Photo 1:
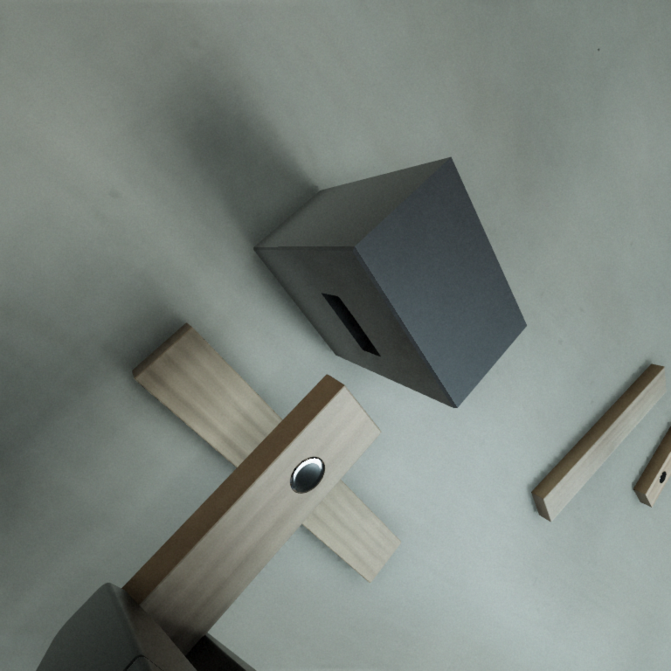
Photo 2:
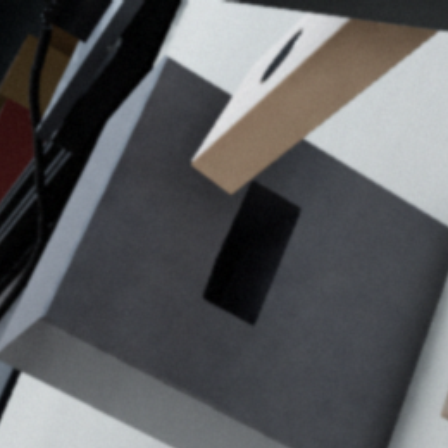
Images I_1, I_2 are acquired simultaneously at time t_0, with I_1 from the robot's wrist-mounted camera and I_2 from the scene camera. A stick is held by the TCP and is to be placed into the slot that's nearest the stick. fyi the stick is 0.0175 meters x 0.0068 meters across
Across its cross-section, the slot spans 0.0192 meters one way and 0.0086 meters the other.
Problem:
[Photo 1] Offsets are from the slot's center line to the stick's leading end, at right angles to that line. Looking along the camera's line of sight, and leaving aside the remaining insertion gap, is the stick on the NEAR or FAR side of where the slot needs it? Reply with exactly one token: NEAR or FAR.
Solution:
NEAR

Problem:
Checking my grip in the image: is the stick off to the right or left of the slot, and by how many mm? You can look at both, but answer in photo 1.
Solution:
Right, 12.6 mm

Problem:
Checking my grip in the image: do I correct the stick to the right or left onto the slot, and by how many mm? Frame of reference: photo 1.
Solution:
Left, 12.6 mm

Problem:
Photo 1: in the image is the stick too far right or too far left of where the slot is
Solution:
too far right
